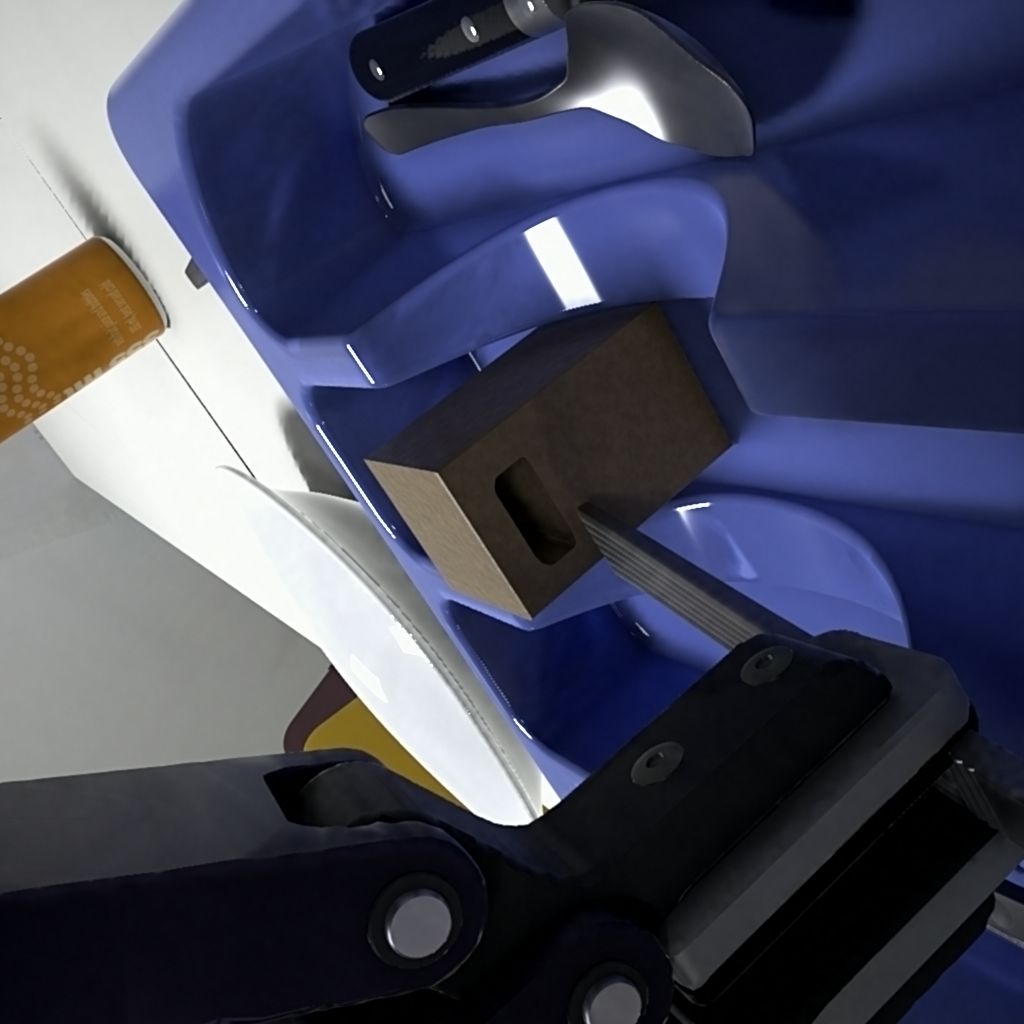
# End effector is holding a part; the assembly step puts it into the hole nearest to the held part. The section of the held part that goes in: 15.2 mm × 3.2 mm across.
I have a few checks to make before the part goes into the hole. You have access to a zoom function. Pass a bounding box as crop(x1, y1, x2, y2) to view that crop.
crop(470, 340, 930, 800)
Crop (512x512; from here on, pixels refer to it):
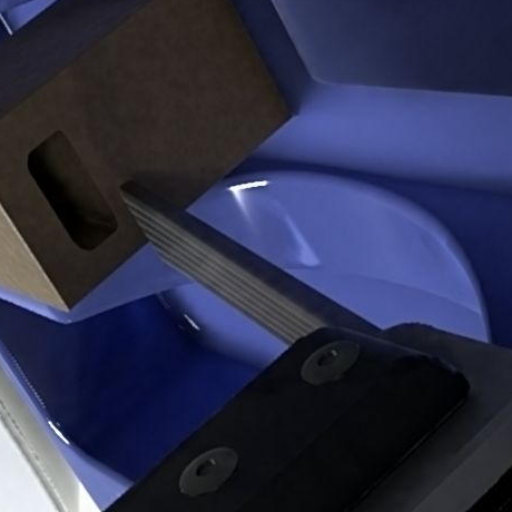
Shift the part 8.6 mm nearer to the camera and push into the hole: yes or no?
No. Swing the part's back end 7° toward the top of the picture and 12° further from the camera, pivoting on its leading end. Then make that move, and slide it straight in.
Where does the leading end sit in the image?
x=144, y=220
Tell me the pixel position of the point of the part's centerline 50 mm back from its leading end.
x=269, y=299
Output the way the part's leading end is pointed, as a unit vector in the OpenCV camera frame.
[-0.24, -0.18, 0.96]
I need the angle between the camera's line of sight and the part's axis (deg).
22°
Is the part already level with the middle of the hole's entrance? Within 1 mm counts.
no
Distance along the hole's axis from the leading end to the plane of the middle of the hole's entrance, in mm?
9.9 mm
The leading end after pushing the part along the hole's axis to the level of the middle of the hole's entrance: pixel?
x=113, y=212
